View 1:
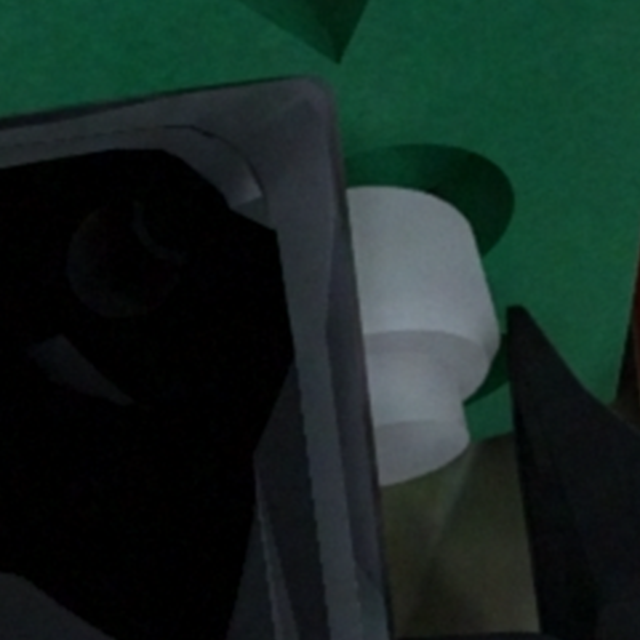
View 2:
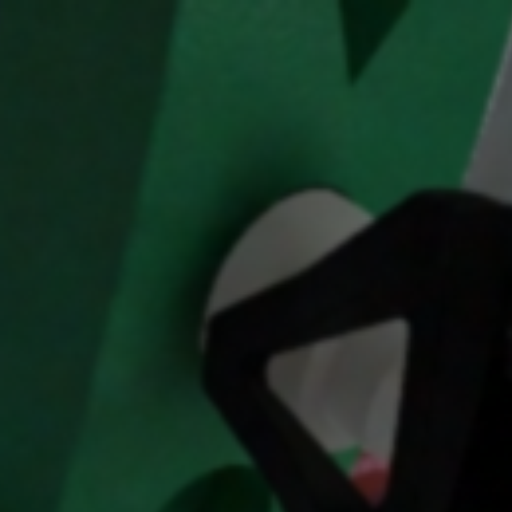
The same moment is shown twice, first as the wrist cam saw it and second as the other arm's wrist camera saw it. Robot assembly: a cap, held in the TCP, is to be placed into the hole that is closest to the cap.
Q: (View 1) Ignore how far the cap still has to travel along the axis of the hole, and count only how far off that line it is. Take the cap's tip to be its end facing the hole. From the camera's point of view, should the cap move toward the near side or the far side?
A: Toward the far side.
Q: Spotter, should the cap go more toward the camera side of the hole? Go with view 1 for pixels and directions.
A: No
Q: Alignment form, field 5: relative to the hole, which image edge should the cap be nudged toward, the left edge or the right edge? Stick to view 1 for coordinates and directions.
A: Right edge
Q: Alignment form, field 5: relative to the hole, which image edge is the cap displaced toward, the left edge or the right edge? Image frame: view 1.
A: Left edge
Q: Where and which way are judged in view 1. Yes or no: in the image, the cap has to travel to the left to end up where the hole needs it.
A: No
